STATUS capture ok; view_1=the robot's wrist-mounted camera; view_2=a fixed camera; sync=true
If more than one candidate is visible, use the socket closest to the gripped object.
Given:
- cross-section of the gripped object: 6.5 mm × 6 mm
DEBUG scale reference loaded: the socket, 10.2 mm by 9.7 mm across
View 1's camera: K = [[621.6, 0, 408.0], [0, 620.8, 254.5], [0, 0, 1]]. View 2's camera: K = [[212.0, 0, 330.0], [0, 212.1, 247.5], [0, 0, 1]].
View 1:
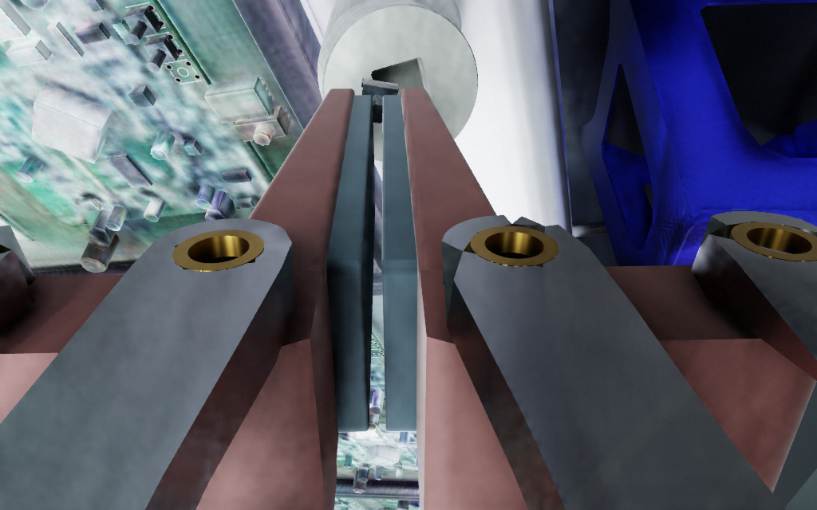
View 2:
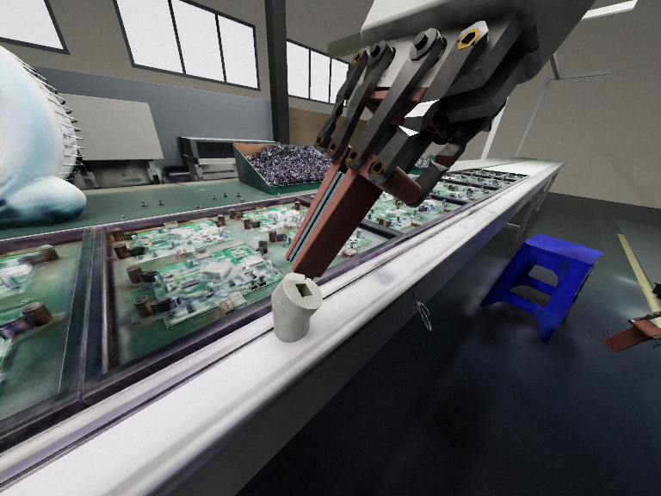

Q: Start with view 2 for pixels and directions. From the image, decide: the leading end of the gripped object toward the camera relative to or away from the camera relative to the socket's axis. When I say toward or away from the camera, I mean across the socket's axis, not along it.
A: away

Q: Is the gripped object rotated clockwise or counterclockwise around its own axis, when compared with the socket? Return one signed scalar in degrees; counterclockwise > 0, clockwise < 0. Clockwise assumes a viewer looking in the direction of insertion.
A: -23

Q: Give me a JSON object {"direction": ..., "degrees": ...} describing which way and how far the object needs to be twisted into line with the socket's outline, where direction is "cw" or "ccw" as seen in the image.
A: {"direction": "ccw", "degrees": 23}

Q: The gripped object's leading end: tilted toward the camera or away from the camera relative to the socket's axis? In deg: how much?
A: toward, 3°
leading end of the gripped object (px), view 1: [378, 95]
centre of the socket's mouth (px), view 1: [402, 89]
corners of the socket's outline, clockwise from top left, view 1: [370, 71], [422, 56], [433, 105], [383, 120]
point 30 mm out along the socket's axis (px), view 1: [439, 132]
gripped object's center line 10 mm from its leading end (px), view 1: [378, 112]
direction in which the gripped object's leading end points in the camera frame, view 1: [-0.04, -0.52, 0.85]
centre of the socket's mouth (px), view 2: [303, 289]
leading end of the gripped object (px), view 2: [307, 277]
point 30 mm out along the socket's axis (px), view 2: [330, 258]
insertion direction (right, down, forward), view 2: [-0.58, 0.71, 0.40]
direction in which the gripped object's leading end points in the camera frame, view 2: [-0.47, 0.82, 0.34]
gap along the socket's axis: 6.2 mm
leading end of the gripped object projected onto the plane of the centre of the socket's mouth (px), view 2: [302, 283]
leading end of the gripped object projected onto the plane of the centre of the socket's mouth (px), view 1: [373, 87]

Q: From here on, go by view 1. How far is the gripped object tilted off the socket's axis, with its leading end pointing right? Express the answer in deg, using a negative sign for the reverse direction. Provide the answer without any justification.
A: +9
